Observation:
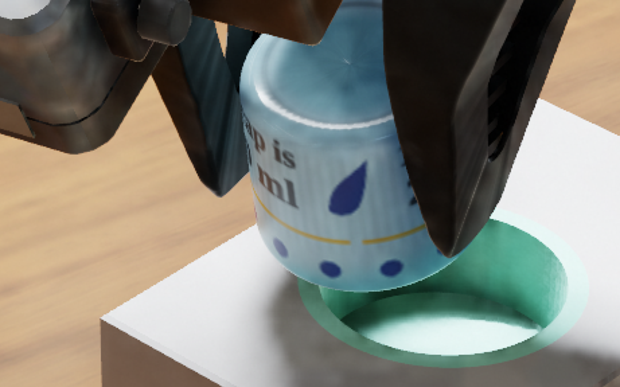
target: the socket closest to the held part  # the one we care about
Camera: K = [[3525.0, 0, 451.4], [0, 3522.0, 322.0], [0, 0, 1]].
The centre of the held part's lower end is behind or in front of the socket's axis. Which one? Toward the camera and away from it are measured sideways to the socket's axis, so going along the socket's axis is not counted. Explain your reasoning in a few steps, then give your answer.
Lower end at (372, 210), socket at (443, 281)
Gap along the axis ≈ 11.2 mm
Pushed straight in, it lands at (370, 273)
Its miss has a component of 5.1 px away from the viewer
Scale that way ≈ 3.86 px/mm
Offset = 5.1 / 3.86 = 1.3 mm
Answer: behind

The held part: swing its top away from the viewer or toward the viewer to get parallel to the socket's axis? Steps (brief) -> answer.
Lower end at (372, 210)
30 mm back along its center line: (350, 64)
If it were straight, that would be at (378, 35)
The difference has a component of 24.2 px toward the viewer
At about 3.69 px/mm, that's 24.2 / 3.69 = 6.6 mm
Its top leans asin(6.6 / 30) = 13° that way, so its lower end points away from the viewer
Answer: away

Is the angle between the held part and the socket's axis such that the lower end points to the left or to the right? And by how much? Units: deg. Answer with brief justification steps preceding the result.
Lower end at (372, 210)
30 mm back along its center line: (350, 64)
If it were straight, that would be at (378, 35)
The difference has a component of 25.9 px to the left
At about 7.09 px/mm, that's 25.9 / 7.09 = 3.7 mm
Its top leans asin(3.7 / 30) = 7° that way, so its lower end points to the right
Answer: 7 deg right

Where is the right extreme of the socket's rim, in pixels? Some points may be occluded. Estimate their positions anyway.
(568, 285)

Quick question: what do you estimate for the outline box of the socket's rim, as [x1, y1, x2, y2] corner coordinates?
[318, 211, 567, 355]

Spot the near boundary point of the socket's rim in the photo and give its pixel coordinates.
(441, 354)

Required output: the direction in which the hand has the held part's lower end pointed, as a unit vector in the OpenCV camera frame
[0.09, 0.66, 0.74]

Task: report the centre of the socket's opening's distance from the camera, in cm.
52.3 cm
